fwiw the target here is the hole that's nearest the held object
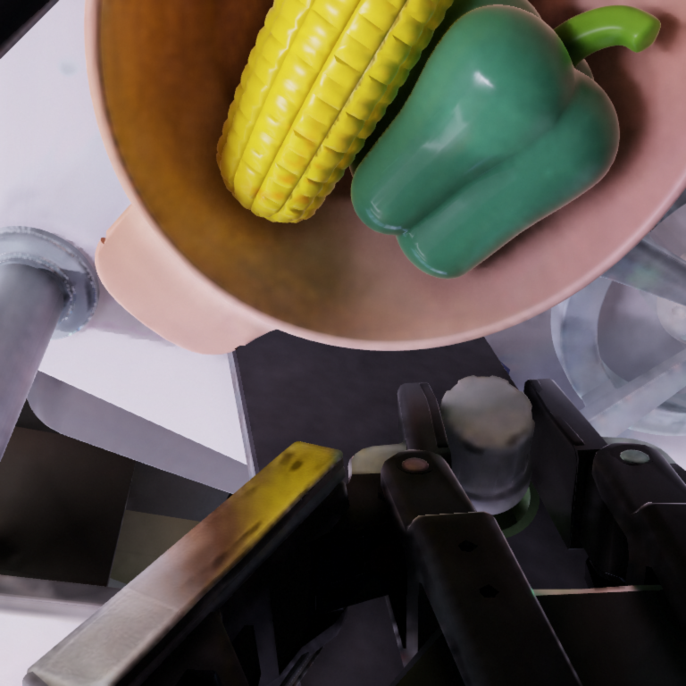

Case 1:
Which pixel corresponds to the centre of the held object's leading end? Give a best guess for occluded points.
[476, 466]
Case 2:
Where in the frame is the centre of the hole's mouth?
[472, 484]
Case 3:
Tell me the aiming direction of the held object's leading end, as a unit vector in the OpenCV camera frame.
[0.05, 0.61, 0.79]
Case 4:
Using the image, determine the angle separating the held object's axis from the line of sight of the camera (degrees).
28.7 degrees
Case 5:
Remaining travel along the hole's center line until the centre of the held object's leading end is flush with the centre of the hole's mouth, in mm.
6.3 mm
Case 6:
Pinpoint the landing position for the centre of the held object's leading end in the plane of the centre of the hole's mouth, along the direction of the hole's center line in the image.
[472, 484]
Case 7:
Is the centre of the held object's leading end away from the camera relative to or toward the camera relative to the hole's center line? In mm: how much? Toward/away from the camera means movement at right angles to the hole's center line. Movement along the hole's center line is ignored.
Away, 0.1 mm
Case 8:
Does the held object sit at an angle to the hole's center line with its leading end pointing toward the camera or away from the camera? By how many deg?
Away, 15.5 degrees
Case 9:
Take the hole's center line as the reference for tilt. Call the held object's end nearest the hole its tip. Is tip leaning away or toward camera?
away
